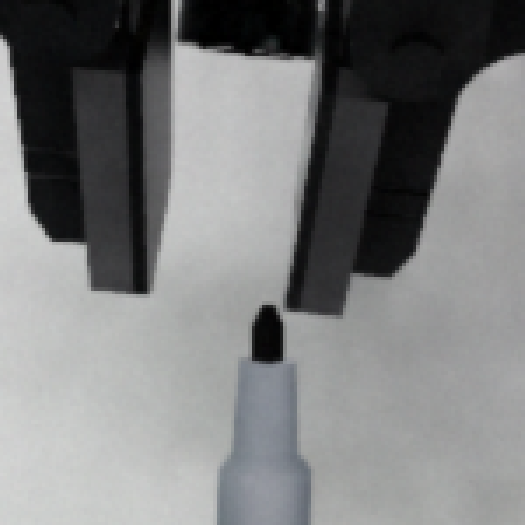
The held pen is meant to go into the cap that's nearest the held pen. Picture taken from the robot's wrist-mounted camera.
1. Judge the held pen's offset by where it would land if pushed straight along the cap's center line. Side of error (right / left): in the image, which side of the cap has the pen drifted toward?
Right
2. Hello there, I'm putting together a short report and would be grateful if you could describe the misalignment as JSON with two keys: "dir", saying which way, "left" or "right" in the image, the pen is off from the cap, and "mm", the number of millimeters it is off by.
{"dir": "right", "mm": 6.0}
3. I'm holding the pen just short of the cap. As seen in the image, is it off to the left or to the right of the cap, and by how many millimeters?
To the right, 6.0 mm
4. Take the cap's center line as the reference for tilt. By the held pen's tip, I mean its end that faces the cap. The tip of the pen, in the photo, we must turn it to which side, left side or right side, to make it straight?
right
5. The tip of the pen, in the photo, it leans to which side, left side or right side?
left
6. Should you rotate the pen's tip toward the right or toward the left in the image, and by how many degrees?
Toward the right, 5°
